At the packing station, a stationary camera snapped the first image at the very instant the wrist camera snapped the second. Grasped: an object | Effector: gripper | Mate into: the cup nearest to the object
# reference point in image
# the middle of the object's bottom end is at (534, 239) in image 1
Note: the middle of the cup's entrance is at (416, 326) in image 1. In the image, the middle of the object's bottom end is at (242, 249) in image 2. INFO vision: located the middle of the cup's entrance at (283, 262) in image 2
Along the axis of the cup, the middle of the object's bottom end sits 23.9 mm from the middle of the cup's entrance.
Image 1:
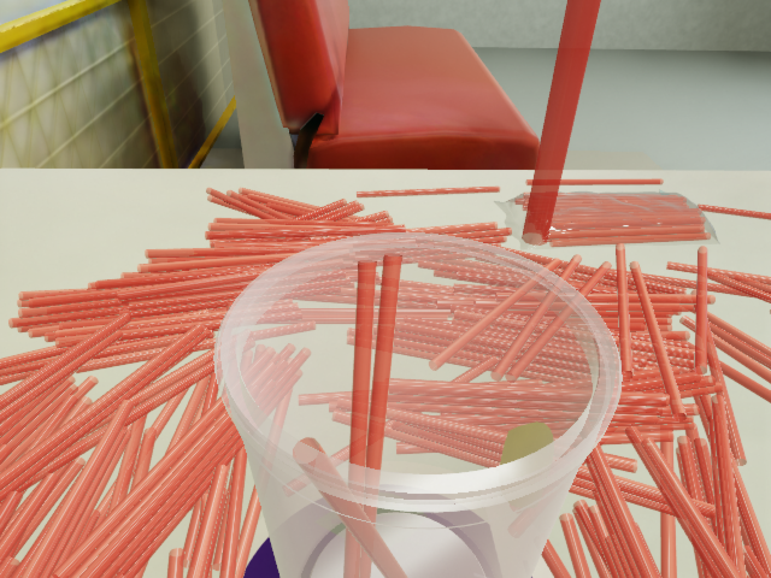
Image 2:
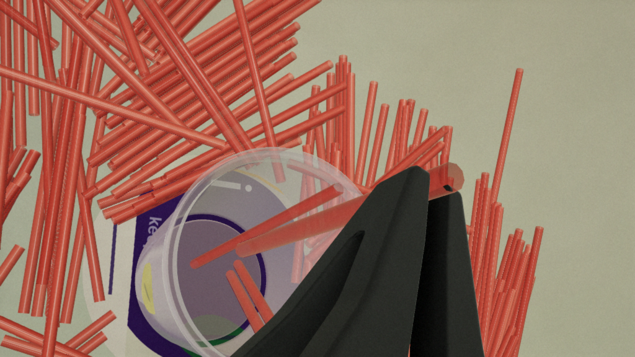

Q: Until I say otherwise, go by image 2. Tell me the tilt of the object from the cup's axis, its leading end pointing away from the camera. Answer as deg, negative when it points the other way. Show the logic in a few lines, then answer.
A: Leading end at (242, 249)
50 mm back along its center line: (296, 231)
If it were straight, that would be at (297, 233)
The difference has a component of 0.6 px closer to the camera
At about 3.3 px/mm, that's 0.6 / 3.3 = 0.2 mm
Its back end leans asin(0.2 / 50) = 0° that way
=> 0
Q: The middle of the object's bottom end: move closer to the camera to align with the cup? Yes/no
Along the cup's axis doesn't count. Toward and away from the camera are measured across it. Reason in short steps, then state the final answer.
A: Image 2: leading end at (242, 249), cup at (283, 262)
Image 1: leading end at (534, 239), cup at (416, 326)
Let g be the gap along the axis, d the offset away from image 2's camera, and s the offset downward in image 2
s ≈ -8.1 mm
In image 2 it looks -12.9 mm out along the axis: 0.36 g + 0.93 d + 0.04 s = -12.9
In image 1 it looks 20.5 mm out along the axis: 0.78 g - 0.27 d + 0.56 s = 20.5
Solving: g = 24.2 mm, d = -22.9 mm
=> no
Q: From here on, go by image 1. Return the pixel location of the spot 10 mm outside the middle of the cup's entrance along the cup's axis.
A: (418, 292)
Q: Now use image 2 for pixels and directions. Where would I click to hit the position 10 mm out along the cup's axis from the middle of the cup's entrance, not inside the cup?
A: (293, 260)
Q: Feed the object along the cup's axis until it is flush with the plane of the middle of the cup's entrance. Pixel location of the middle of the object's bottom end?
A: (223, 255)
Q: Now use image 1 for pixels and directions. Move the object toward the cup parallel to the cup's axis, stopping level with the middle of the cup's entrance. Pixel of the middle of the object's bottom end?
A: (517, 325)
